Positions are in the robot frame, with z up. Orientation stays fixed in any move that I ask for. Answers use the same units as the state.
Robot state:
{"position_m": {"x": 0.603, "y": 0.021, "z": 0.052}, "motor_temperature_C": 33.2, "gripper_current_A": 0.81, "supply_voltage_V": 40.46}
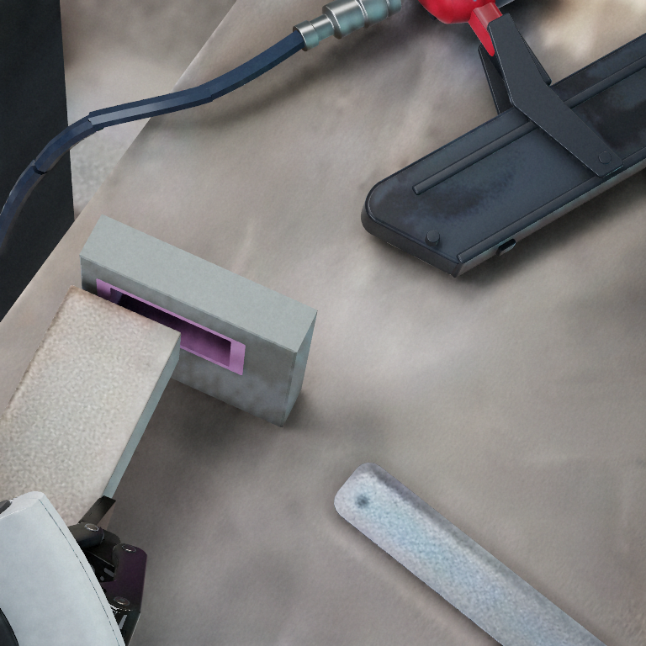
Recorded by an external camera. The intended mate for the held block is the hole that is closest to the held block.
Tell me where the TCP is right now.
{"x": 0.603, "y": 0.021, "z": 0.052}

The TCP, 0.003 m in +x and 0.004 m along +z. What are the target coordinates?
{"x": 0.606, "y": 0.021, "z": 0.056}
